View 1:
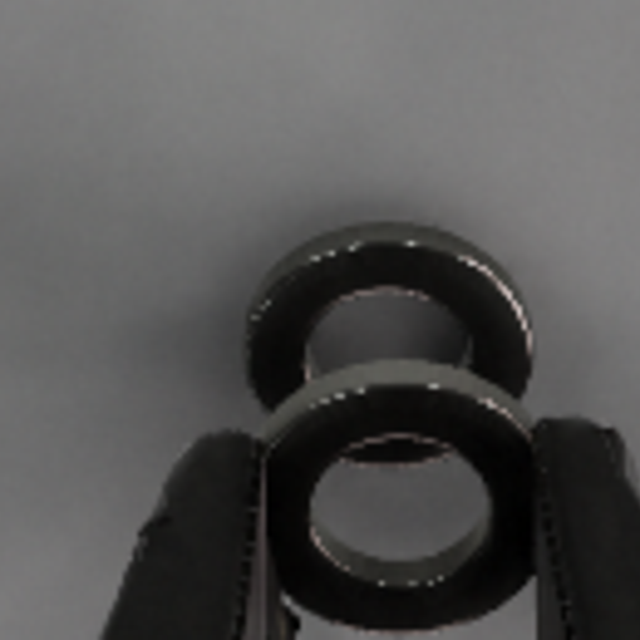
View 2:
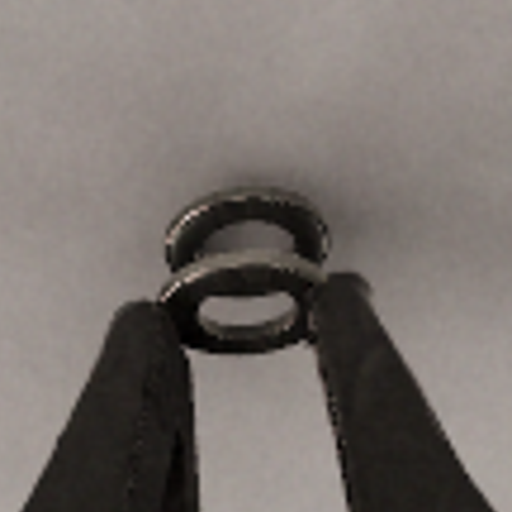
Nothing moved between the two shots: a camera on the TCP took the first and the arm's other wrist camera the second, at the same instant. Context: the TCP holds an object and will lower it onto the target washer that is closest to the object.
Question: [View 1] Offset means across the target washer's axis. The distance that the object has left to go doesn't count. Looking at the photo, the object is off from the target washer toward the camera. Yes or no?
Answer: No
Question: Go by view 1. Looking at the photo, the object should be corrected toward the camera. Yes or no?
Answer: Yes
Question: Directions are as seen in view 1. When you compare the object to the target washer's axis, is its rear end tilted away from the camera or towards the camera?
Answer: Towards
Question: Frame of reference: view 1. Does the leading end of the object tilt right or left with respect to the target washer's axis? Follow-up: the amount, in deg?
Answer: Left, 0.6°
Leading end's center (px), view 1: (399, 488)
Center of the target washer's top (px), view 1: (387, 361)
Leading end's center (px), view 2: (246, 299)
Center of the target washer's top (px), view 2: (248, 253)
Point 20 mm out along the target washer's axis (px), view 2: (263, 406)
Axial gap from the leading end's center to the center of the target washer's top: 0.78 cm
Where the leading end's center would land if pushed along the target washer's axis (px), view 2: (240, 243)
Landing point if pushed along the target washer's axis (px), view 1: (398, 385)
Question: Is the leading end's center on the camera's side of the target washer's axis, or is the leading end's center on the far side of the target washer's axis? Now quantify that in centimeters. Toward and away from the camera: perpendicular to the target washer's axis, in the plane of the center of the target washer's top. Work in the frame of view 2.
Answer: Camera's side, 0.20 cm
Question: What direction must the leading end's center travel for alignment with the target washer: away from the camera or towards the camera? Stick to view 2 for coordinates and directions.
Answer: Away
